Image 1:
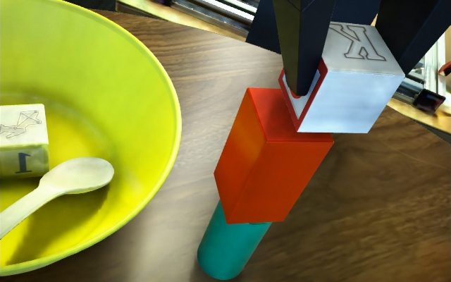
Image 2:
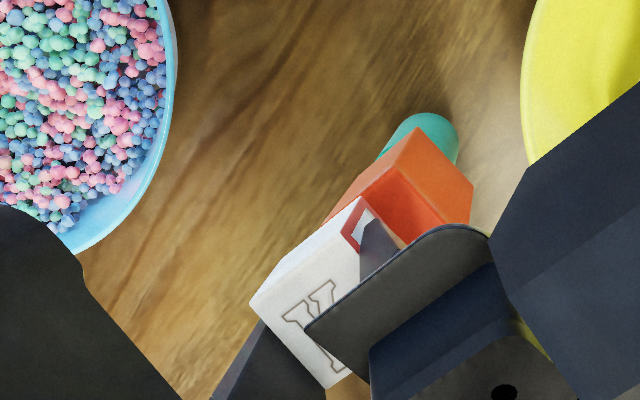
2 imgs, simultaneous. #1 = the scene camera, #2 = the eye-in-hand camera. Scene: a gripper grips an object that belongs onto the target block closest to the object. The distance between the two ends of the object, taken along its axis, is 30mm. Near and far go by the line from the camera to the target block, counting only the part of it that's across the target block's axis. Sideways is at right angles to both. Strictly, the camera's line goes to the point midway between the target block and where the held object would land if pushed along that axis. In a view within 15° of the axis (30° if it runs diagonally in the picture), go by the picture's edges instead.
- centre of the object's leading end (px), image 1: (321, 106)
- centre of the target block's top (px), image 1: (290, 113)
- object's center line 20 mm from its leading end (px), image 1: (341, 68)
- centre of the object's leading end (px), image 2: (354, 266)
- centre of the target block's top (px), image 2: (389, 238)
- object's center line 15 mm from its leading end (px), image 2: (343, 288)
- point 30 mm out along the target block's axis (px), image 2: (369, 280)
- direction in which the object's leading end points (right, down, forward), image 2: [0.22, -0.28, 0.93]
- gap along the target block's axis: 5.3 mm
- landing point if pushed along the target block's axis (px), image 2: (358, 259)
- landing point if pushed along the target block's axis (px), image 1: (315, 115)

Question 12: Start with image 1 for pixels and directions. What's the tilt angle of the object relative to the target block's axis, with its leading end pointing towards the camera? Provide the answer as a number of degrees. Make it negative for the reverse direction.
0

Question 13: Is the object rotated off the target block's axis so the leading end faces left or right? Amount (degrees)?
right, 1°

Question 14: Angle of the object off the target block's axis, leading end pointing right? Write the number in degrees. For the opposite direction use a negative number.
+1

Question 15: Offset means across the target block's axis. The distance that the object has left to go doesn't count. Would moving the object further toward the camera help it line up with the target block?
Yes

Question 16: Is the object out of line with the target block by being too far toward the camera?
No

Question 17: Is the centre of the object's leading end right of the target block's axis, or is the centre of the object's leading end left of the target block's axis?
right
